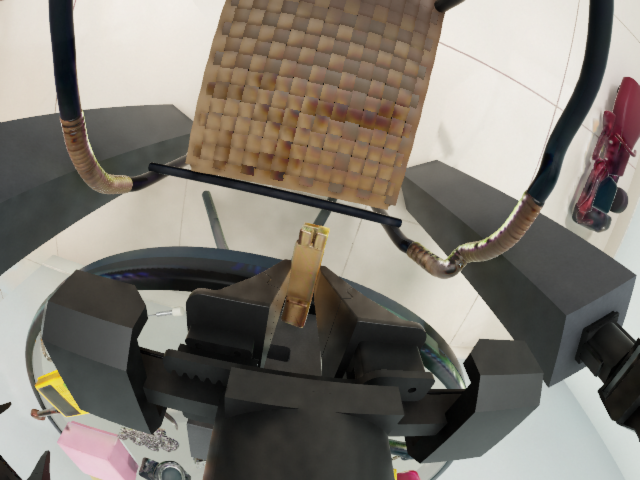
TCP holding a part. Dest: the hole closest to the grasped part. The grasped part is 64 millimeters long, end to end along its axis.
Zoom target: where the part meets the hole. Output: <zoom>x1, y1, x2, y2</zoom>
<zoom>210, 240, 370, 400</zoom>
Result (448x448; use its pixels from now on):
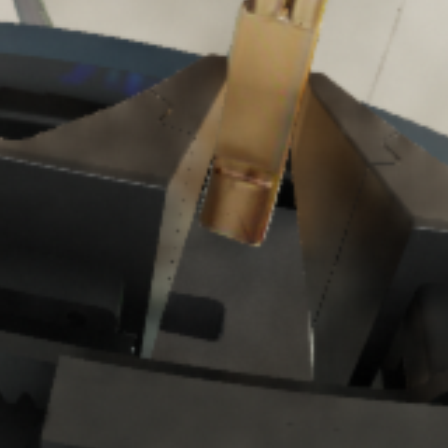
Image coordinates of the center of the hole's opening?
(187, 315)
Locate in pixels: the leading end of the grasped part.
(233, 226)
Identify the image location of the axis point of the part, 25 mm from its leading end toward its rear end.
(254, 137)
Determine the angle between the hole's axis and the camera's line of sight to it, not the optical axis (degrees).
46
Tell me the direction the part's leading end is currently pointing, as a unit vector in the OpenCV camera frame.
[-0.22, 0.86, 0.46]
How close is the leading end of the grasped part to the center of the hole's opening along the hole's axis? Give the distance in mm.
31 mm
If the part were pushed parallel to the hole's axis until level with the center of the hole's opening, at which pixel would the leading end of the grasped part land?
(210, 325)
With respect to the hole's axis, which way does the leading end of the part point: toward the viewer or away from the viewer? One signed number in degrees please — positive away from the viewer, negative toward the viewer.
5
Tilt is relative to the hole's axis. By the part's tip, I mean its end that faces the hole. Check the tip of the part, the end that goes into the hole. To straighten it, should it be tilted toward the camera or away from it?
Toward the camera
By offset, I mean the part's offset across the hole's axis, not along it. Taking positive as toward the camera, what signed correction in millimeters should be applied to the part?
-2 mm
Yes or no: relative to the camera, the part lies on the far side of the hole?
No
